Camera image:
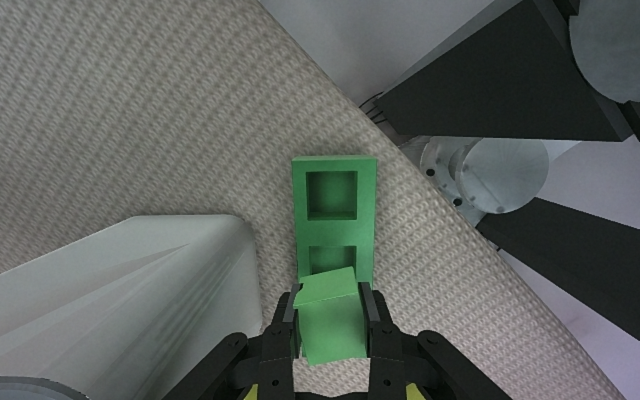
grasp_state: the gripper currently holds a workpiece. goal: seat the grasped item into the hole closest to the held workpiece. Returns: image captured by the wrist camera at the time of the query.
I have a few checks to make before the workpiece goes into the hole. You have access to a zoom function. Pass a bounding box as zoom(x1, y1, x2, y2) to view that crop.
zoom(250, 250, 390, 390)
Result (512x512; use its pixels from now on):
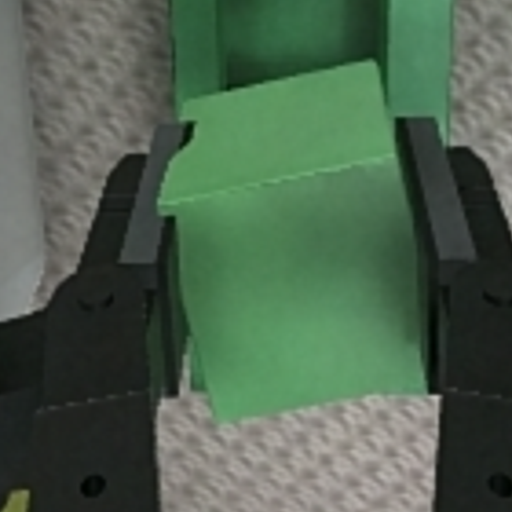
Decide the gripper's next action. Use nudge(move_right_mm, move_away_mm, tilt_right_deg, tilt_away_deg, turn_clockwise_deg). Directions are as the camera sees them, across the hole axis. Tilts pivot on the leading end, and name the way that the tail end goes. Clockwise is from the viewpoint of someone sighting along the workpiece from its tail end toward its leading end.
nudge(0.8, -2.1, 0, 8, 13)
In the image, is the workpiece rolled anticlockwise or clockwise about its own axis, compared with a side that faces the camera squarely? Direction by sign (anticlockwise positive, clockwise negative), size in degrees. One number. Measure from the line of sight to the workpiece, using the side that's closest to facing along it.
+12
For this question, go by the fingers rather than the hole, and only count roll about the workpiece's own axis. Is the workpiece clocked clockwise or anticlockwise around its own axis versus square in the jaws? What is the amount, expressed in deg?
11° anticlockwise
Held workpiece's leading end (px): (301, 169)
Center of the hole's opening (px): (302, 62)
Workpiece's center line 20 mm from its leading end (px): (303, 231)
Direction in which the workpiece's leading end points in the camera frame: [0.04, -0.12, 0.99]
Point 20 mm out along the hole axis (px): (304, 115)
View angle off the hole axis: 30°
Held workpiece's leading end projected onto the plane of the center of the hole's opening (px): (299, 71)
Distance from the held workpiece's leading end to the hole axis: 0.002 m
